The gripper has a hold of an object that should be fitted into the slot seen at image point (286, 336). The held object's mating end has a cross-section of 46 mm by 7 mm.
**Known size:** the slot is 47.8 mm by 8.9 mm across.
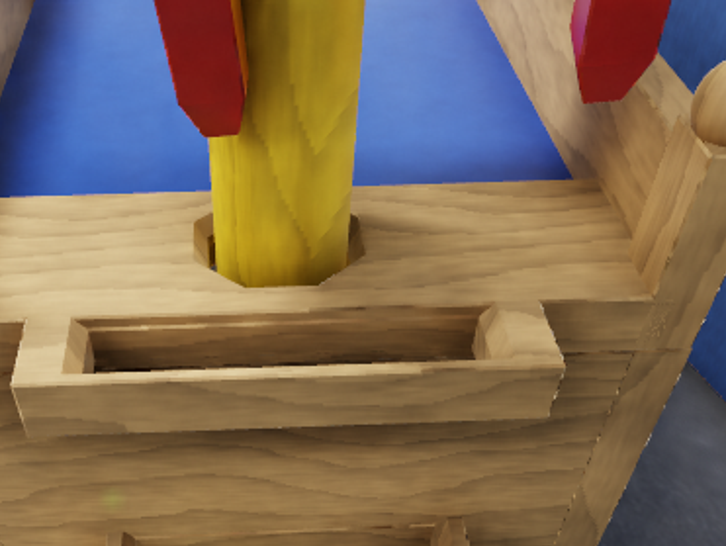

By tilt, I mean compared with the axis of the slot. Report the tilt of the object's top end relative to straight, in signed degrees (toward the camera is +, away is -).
+10.5°

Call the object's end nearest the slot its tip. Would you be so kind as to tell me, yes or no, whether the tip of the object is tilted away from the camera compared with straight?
Yes

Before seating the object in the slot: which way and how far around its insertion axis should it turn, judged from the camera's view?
counterclockwise 6.2°

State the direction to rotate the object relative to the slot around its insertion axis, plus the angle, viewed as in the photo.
counterclockwise, 6.2°

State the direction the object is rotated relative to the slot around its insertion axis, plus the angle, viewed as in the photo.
clockwise, 6.2°

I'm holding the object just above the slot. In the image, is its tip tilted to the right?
Yes

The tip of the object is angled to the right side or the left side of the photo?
It is angled to the right side.

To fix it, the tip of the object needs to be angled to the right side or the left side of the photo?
It needs to be angled to the left side.

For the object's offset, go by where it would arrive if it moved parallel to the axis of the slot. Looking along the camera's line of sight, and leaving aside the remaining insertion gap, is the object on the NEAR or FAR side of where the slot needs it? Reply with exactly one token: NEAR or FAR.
FAR

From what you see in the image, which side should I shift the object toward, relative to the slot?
The left

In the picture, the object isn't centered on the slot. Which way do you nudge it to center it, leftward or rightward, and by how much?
Leftward, 11 mm
